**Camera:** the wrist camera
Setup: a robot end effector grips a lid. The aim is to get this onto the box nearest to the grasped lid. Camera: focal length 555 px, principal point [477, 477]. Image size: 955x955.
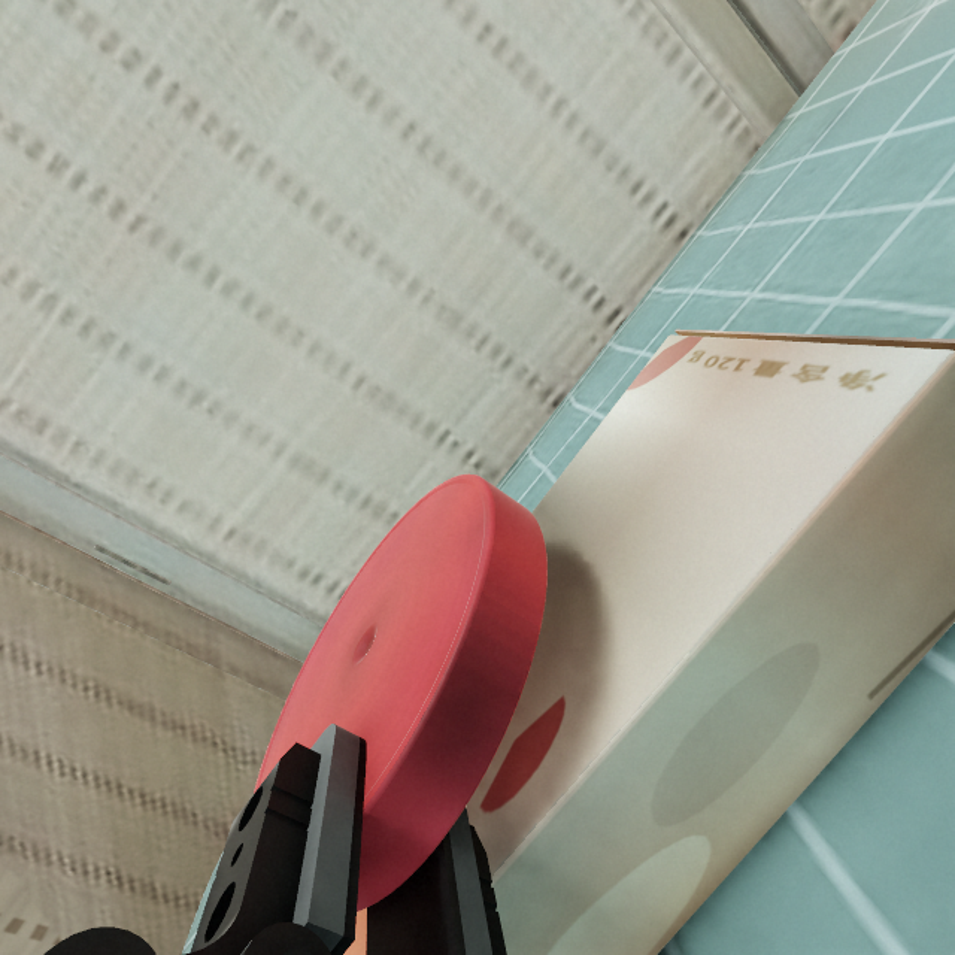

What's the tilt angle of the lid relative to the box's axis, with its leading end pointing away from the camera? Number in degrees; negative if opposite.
-1
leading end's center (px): [415, 671]
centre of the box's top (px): [485, 683]
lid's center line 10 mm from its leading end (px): [381, 653]
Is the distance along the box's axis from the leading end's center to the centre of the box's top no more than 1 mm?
no
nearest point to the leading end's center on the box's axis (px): [426, 651]
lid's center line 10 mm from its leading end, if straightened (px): [381, 653]
